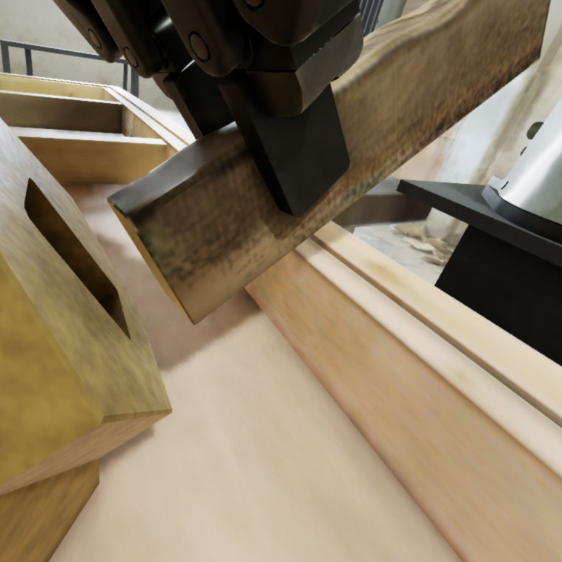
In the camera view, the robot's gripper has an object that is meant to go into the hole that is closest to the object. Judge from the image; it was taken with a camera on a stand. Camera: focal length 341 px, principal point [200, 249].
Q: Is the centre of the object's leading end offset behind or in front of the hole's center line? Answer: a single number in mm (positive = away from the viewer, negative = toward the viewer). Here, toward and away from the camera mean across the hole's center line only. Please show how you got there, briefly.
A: Leading end at [150, 264], hole at [81, 260]
Gap along the axis ≈ 12.4 mm
Pushed straight in, it lands at [107, 288]
Its miss has a component of 7.6 px away from the viewer
Scale that way ≈ 0.89 px/mm
Offset = 7.6 / 0.89 = 8.5 mm
Answer: 8.5

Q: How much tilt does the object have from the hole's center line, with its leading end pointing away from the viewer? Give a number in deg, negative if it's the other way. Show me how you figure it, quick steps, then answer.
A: If it were straight, the object would be seen about 87° from end-on
It's seen about 95° from end-on
Its rear end leans 95 - 87 = 8° away from the viewer, so its leading end points toward the viewer
Answer: -8

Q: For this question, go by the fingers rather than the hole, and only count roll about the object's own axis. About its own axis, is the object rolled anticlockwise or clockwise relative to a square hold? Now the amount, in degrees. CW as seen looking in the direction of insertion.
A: Clockwise, 3°

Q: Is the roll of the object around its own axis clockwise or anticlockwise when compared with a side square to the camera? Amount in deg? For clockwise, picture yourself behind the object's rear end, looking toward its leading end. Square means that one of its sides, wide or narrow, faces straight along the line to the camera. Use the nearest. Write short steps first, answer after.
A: Across its leading end, its midline runs from [115, 207] to [178, 308]
Square to the camera, that would run from [109, 205] to [190, 320]
So it's rolled about 33° anticlockwise
Answer: Anticlockwise, 33°

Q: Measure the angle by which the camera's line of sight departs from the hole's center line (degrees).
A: 78°

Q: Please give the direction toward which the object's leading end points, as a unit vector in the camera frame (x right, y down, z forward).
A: [-0.79, 0.57, -0.23]

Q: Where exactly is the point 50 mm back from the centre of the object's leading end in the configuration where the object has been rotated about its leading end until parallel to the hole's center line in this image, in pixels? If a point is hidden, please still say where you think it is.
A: [312, 170]

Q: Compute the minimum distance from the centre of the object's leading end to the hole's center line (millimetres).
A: 12.3 mm
